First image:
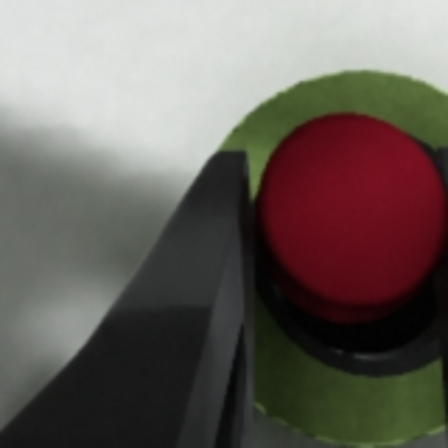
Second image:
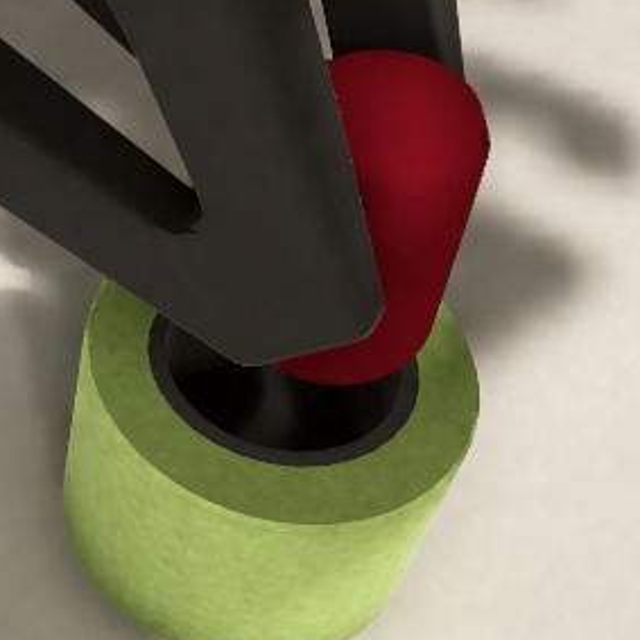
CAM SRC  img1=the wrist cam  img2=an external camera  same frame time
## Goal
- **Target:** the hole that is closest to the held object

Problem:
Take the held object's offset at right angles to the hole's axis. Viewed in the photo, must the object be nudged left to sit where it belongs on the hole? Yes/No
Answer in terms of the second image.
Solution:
Yes

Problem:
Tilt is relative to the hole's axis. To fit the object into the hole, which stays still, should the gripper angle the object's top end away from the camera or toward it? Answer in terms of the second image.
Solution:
Angle the top end 2.2 degrees away from the camera.

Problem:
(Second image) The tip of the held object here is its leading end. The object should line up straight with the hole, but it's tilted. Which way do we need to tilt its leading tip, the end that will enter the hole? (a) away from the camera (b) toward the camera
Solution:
b

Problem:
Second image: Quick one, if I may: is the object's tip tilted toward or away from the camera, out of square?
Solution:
Away

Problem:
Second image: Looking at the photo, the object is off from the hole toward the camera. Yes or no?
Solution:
No

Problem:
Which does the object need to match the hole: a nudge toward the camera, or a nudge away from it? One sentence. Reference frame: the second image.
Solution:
It needs a nudge toward the camera.

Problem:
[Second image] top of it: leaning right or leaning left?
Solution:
left

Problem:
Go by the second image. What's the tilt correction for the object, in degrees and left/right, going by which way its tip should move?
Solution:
2.2° left

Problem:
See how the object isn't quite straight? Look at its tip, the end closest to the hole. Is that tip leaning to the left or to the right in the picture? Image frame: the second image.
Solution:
Right
